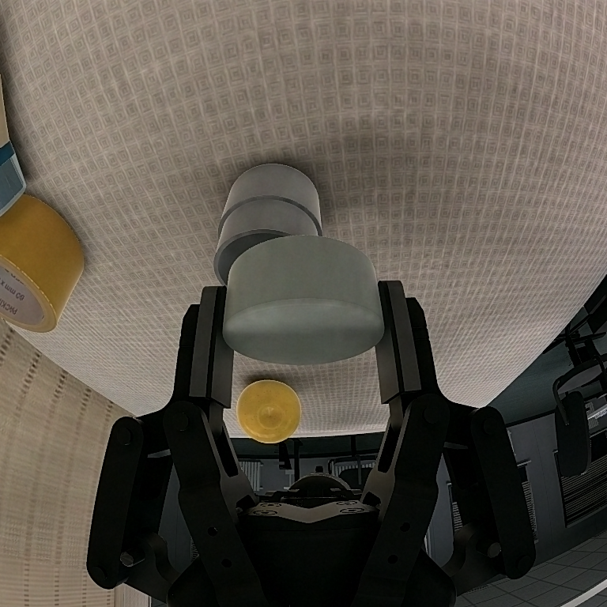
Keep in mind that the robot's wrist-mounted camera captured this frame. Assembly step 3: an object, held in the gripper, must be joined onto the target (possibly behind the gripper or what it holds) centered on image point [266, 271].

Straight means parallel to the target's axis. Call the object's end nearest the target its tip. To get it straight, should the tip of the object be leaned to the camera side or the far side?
Lean it 9° to the far side.
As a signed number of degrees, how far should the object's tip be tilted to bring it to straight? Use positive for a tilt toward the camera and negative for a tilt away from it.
-9°
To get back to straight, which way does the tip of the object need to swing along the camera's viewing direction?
Away from the camera
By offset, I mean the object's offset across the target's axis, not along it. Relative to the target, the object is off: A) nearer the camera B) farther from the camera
A
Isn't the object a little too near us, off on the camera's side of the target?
Yes
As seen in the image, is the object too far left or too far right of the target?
Too far right
